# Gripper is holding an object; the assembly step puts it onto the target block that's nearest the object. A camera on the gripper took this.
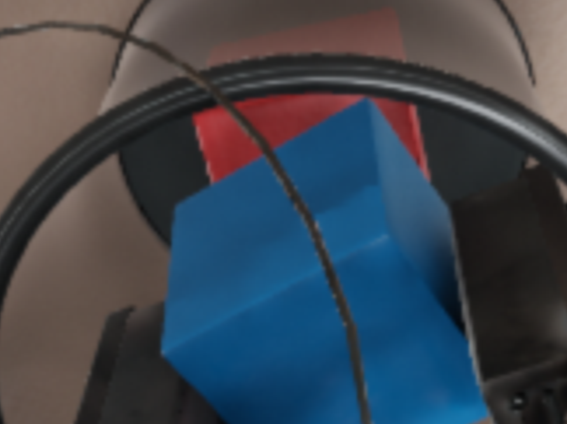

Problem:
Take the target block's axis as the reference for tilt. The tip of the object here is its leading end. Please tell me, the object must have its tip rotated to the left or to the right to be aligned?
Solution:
To the right.

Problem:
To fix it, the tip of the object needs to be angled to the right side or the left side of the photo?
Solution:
It needs to be angled to the right side.

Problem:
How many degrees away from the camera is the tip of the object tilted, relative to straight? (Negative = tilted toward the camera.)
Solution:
-8°

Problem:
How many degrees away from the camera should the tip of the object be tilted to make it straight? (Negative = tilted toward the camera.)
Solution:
8°

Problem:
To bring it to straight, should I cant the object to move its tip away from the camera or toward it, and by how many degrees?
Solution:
Tip away from the camera, 8°

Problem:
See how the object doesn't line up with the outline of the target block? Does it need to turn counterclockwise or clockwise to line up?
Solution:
clockwise

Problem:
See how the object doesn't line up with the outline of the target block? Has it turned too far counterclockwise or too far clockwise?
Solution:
counterclockwise

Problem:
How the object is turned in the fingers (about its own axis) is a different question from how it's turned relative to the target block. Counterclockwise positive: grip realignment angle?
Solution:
-11°

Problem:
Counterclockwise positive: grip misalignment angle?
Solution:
+11°

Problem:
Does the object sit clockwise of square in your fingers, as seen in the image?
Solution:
No

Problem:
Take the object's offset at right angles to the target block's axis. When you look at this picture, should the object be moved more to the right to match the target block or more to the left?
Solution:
left
